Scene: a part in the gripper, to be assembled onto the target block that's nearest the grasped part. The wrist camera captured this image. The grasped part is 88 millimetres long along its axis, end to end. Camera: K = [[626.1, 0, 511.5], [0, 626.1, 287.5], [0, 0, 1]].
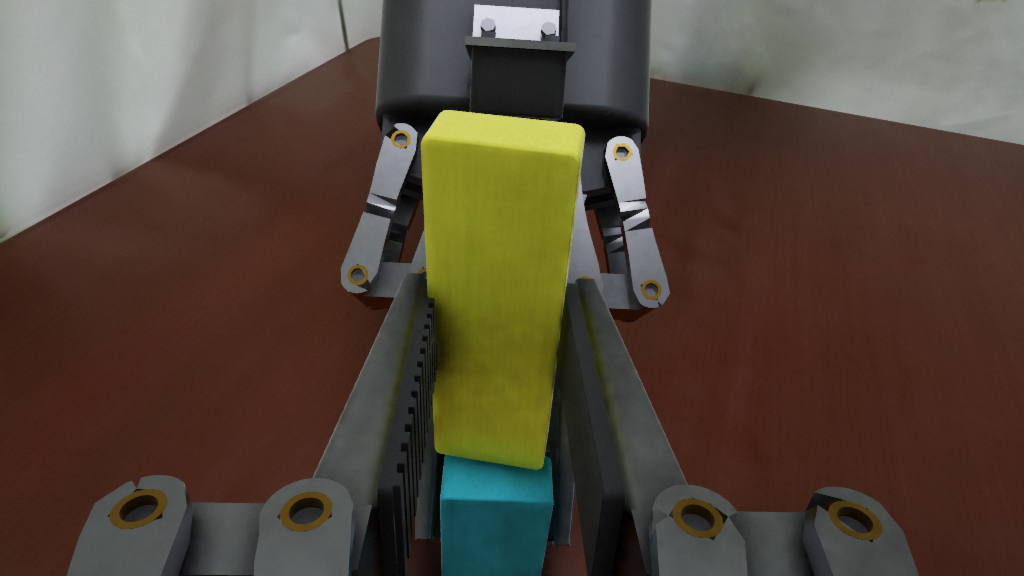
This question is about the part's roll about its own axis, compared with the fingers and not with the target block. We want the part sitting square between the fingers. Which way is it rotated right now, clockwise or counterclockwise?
Right now it's rotated clockwise, by 10°.

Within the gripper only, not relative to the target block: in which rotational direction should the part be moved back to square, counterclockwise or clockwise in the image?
Counterclockwise

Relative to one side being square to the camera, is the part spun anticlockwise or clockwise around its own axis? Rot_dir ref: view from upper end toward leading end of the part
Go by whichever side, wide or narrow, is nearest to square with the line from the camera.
Clockwise

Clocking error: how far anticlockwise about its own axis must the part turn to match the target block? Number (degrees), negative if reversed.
10

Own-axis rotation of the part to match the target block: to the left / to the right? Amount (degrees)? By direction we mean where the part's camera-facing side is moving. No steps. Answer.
10 degrees right

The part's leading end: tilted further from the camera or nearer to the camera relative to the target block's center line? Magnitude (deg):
2 degrees nearer

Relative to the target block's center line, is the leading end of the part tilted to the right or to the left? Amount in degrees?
1 degree right

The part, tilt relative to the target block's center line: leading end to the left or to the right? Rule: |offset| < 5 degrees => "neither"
neither

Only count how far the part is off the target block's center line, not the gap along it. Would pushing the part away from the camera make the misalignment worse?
Yes

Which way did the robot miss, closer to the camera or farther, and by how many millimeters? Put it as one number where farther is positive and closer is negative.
+9.6 mm

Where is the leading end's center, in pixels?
(492, 442)

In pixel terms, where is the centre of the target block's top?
(497, 475)

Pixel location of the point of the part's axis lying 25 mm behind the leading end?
(495, 376)

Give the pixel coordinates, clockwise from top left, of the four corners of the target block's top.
(444, 450), (550, 453), (553, 502), (440, 499)

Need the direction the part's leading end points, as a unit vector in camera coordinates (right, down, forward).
[-0.05, 0.79, 0.61]

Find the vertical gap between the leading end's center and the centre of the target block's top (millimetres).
0.7

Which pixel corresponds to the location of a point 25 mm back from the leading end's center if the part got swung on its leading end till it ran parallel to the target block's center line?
(496, 378)

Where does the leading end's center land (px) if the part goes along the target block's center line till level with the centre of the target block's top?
(492, 444)
